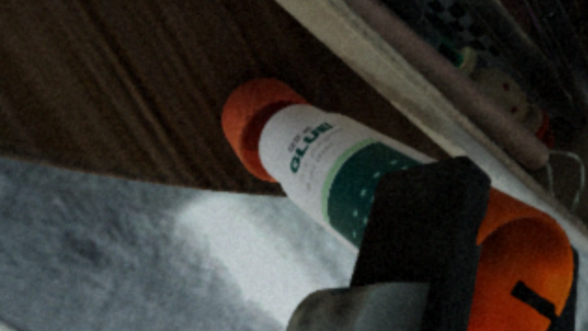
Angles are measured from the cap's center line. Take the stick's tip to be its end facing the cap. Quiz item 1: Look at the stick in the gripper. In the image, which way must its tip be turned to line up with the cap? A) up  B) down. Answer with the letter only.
A
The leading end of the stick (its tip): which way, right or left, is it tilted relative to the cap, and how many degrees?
Left, 4.5°
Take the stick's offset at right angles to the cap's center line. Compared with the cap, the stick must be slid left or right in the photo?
Left
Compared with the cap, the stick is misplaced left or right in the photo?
Right
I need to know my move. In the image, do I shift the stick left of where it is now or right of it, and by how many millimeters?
Left of it, 3.1 mm
